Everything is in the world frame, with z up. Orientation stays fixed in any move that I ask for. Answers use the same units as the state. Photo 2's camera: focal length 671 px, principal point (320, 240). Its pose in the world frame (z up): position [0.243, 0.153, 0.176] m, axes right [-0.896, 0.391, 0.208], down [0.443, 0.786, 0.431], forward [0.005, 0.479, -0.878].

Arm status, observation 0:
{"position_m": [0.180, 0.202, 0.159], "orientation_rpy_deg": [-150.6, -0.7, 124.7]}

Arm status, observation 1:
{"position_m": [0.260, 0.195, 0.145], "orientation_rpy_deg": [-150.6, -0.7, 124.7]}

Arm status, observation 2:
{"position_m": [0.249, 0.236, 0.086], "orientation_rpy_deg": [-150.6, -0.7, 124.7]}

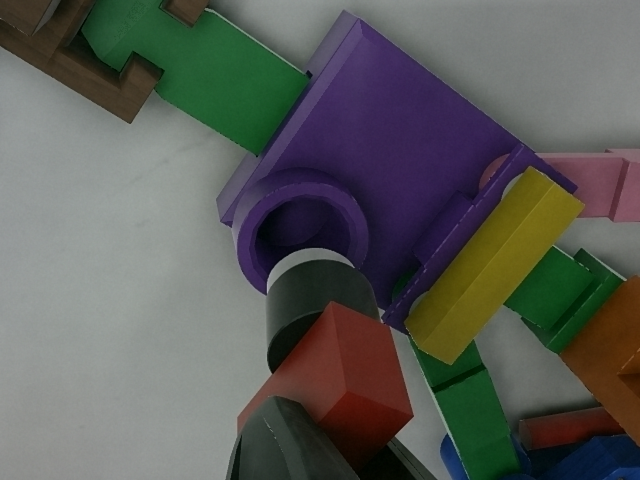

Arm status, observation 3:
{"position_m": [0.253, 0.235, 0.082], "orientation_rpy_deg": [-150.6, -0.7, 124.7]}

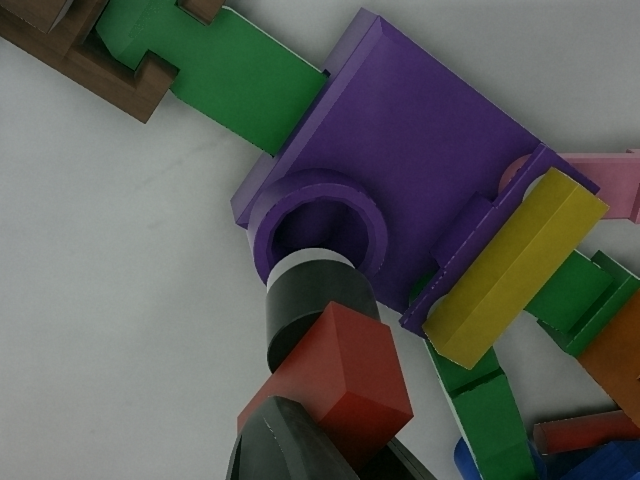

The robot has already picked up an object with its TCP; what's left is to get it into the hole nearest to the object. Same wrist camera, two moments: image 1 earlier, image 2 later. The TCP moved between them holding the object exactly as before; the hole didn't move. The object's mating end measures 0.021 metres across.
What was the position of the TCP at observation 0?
[0.180, 0.202, 0.159]
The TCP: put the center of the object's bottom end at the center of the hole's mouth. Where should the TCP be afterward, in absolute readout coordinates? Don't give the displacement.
[0.248, 0.235, 0.070]
